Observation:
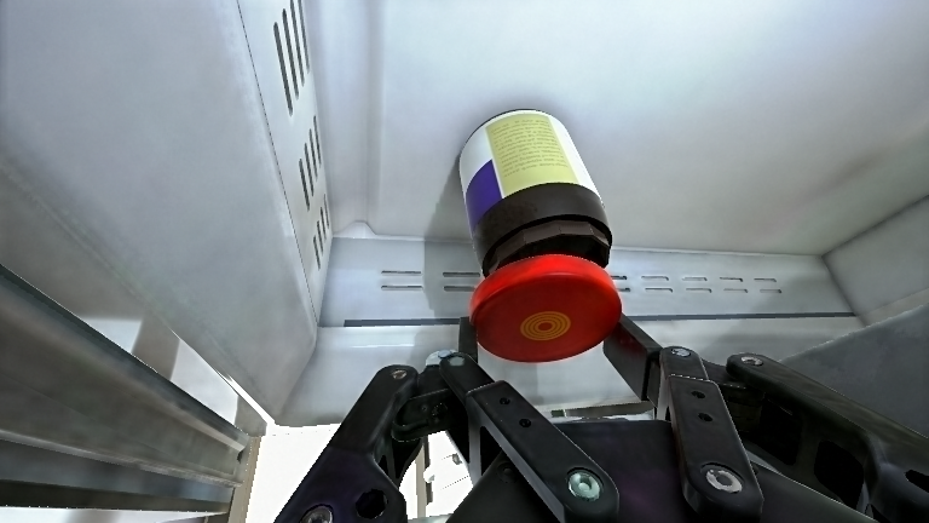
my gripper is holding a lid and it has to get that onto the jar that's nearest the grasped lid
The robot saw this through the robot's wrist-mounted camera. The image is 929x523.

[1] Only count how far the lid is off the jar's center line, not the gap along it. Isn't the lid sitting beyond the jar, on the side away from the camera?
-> No

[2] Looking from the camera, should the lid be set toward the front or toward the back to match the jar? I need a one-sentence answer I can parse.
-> It should be set toward the back.

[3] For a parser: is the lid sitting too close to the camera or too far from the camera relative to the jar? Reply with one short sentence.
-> It is too close to the camera.

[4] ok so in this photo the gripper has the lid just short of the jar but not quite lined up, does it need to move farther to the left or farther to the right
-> farther to the right

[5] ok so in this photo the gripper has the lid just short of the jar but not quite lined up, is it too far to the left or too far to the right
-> too far to the left

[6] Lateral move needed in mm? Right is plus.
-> 8.5 mm

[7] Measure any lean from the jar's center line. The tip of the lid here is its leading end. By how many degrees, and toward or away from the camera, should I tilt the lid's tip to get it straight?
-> 11.9 degrees, toward the camera.

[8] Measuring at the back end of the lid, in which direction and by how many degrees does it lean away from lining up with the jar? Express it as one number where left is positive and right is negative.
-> +2.0°

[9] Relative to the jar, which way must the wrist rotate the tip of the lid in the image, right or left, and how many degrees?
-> Left, 2.0 degrees
